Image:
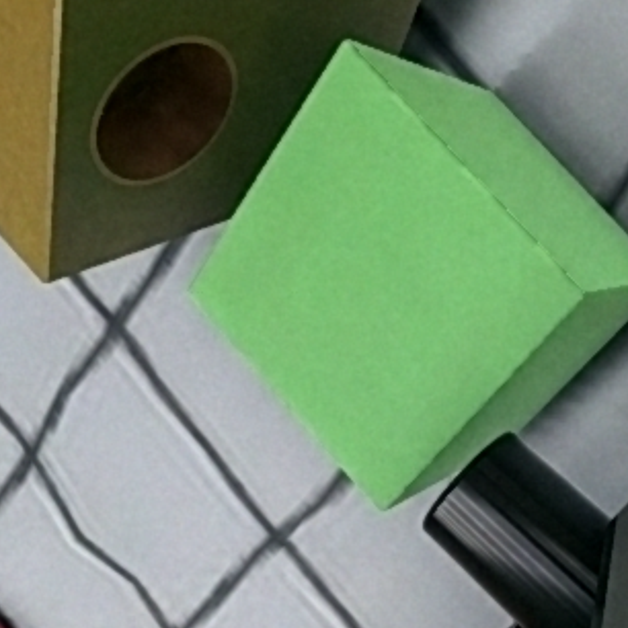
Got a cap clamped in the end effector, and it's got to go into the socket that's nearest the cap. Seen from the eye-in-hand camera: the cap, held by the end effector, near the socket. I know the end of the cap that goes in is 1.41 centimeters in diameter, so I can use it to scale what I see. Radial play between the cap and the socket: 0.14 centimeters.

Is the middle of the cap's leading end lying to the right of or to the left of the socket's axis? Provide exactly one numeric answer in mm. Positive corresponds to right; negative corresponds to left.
-3
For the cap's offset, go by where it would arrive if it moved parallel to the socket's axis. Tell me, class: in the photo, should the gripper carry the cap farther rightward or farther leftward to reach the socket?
It should carry it farther rightward.
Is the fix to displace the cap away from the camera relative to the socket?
No
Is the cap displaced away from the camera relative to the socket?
Yes
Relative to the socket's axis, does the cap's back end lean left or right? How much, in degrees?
right, 4°
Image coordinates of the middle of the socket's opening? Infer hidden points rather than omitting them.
(167, 115)
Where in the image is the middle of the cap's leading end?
(465, 478)
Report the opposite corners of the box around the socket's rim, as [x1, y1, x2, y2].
[96, 42, 232, 180]
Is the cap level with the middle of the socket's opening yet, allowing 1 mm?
no
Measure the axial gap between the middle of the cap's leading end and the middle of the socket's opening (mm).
50 mm
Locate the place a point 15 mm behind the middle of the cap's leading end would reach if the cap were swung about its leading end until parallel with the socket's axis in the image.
(565, 586)
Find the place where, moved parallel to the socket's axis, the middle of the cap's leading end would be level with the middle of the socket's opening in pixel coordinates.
(150, 141)
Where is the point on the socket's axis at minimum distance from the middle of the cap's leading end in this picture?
(486, 455)
